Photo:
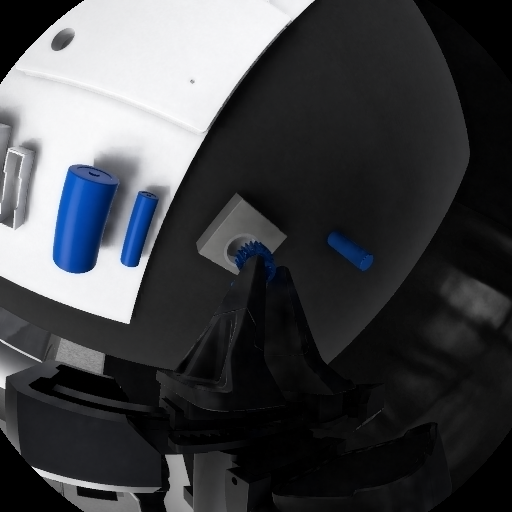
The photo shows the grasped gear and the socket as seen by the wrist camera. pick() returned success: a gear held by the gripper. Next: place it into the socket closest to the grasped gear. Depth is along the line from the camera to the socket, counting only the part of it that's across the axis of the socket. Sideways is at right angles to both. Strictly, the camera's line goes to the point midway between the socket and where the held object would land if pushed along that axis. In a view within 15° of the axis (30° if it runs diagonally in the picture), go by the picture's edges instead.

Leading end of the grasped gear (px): [251, 256]
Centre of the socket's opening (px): [242, 250]
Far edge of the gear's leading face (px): [258, 268]
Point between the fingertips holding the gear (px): [265, 262]
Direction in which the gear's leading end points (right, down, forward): [-0.37, -0.46, 0.81]
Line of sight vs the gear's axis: 35.7°
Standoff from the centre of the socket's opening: 19 mm
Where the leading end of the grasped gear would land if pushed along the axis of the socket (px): [242, 243]

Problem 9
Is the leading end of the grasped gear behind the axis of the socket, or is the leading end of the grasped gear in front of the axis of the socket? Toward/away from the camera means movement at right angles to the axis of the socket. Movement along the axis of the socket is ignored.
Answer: In front

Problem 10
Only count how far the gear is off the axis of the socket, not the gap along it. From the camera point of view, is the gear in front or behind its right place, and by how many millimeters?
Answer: In front, 6 mm

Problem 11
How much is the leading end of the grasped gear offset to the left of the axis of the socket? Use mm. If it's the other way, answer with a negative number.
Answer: -3

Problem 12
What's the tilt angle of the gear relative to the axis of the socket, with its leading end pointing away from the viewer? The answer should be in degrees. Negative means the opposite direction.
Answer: 0.3
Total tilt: 2.1°
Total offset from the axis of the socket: 6 mm
